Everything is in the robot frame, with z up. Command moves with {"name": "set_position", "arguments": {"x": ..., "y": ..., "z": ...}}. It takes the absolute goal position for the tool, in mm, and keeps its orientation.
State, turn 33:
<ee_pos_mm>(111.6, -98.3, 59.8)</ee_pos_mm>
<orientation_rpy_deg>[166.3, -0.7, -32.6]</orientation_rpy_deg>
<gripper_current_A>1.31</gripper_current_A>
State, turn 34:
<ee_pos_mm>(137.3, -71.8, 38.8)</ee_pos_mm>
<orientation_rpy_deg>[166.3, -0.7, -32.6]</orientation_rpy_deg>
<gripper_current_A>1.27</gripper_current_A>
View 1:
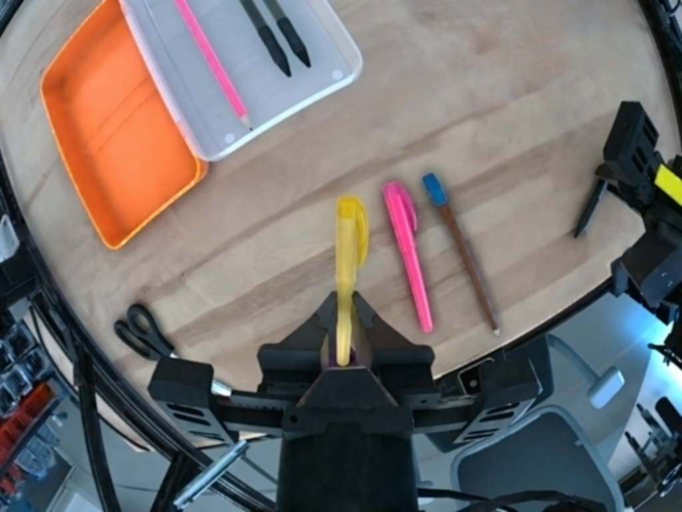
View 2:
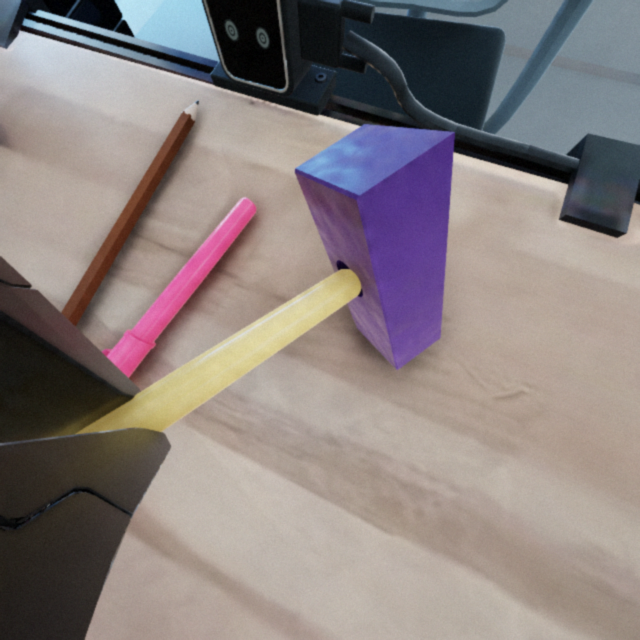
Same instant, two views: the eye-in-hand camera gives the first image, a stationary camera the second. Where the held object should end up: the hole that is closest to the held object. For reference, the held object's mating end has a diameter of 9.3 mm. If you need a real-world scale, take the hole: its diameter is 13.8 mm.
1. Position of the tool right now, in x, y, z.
(137.3, -71.8, 38.8)
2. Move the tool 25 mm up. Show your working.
Now at (137.3, -71.8, 38.8)
Move by (0.0, 0.0, 25.0)
x: 137.3 + 0.0 = 137.3
y: -71.8 + 0.0 = -71.8
z: 38.8 + 25.0 = 63.8
=> {"name": "set_position", "arguments": {"x": 137.3, "y": -71.8, "z": 63.8}}
